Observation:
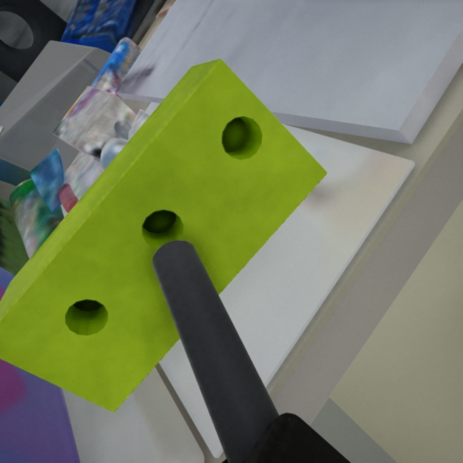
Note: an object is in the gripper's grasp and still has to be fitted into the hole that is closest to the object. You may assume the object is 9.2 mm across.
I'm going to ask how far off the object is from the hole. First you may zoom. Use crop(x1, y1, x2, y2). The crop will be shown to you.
crop(40, 90, 290, 340)
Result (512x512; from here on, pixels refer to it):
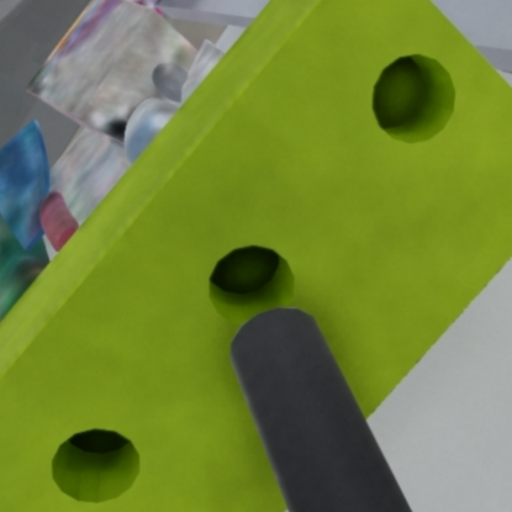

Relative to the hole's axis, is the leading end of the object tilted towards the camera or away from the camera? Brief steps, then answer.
If it were straight, the object would be seen about 24° from end-on
It's seen about 48° from end-on
Its tail end leans 48 - 24 = 24° away from the camera, so its leading end points towards the camera
Final answer: Towards

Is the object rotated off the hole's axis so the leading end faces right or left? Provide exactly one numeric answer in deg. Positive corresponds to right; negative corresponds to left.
-3

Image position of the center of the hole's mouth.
[252, 286]

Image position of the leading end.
[272, 337]

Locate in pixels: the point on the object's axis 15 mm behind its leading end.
[325, 456]

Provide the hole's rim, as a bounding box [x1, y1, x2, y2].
[209, 246, 294, 325]

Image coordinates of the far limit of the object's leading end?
[282, 366]

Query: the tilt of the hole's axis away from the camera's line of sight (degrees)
20°

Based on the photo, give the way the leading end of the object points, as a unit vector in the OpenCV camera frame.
[-0.40, -0.65, 0.65]

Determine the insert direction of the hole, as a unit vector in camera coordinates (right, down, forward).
[-0.27, -0.32, 0.91]

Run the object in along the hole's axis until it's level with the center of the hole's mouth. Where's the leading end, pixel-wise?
[253, 286]

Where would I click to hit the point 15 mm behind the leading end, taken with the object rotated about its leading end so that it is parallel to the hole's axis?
[298, 406]
